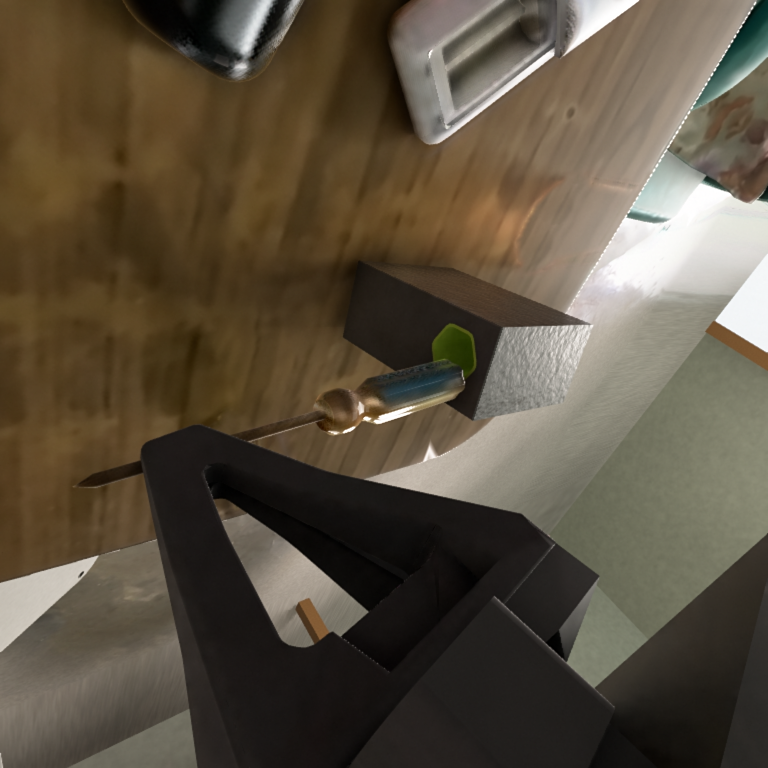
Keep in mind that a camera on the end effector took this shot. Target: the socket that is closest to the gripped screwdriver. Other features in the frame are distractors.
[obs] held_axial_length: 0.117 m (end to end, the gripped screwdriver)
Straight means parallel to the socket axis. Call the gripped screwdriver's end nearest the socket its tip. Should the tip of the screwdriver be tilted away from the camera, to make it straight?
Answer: No

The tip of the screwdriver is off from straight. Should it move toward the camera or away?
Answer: toward

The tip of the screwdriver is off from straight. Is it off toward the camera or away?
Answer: away

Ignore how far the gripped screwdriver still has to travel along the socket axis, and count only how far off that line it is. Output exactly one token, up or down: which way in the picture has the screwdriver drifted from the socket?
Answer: down

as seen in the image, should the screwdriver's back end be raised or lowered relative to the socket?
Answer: it should be raised.

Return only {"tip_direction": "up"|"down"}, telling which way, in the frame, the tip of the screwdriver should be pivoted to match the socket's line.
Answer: {"tip_direction": "down"}

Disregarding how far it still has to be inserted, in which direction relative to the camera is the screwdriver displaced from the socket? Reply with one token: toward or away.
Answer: toward

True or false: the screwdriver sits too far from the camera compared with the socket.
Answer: False

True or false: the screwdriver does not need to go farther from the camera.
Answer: False
